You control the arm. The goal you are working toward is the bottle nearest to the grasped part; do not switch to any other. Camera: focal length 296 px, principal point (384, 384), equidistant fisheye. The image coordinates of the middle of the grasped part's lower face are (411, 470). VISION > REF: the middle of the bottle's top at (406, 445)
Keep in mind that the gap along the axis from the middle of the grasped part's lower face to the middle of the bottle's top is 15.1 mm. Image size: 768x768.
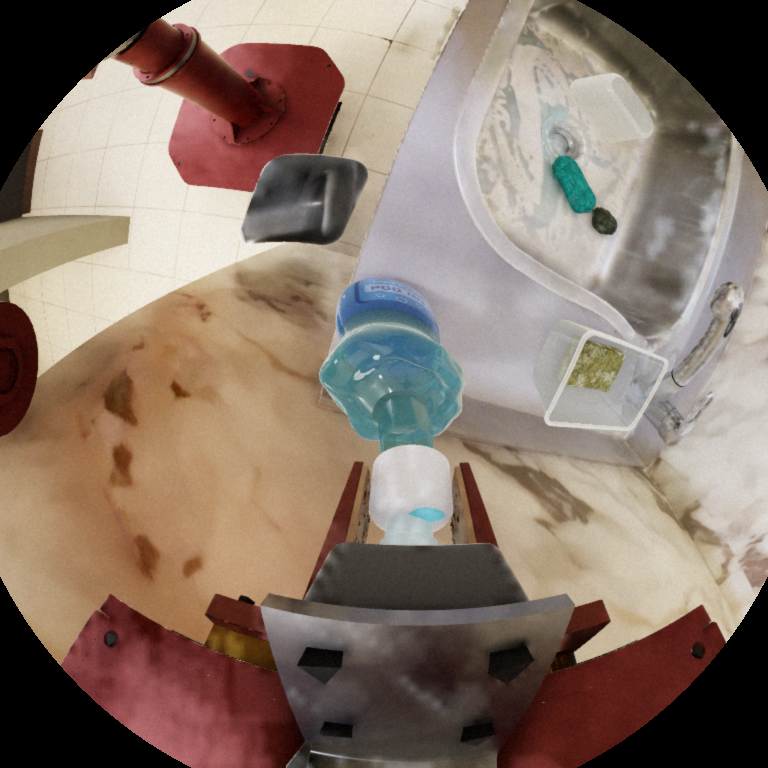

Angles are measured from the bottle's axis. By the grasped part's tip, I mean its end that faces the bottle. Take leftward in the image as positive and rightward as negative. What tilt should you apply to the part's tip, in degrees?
8°

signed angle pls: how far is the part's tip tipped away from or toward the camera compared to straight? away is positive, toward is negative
-3°

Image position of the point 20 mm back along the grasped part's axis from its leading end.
(410, 513)

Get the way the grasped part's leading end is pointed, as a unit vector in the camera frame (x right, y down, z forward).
[0.06, -0.59, 0.81]

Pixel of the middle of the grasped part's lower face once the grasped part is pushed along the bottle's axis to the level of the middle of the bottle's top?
(406, 444)

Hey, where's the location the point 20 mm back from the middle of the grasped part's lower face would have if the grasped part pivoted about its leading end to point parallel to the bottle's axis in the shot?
(417, 511)
